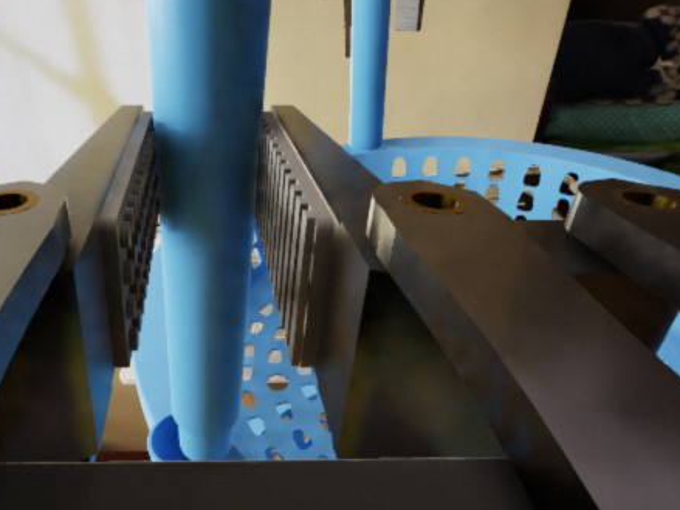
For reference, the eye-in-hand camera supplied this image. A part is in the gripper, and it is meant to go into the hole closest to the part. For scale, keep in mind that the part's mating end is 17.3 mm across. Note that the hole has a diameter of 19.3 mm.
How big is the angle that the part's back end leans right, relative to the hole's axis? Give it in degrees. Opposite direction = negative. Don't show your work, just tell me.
7
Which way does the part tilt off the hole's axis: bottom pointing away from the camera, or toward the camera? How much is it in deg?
away, 4°
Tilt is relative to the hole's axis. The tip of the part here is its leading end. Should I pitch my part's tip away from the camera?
No.
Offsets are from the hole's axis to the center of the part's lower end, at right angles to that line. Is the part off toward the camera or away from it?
toward
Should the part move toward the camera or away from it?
away
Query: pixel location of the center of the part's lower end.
[205, 440]
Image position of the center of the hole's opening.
[179, 436]
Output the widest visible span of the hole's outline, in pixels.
58 px
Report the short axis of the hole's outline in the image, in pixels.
48 px
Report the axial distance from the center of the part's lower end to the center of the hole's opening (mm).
3.3 mm
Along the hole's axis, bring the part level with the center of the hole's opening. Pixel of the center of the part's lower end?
[207, 446]
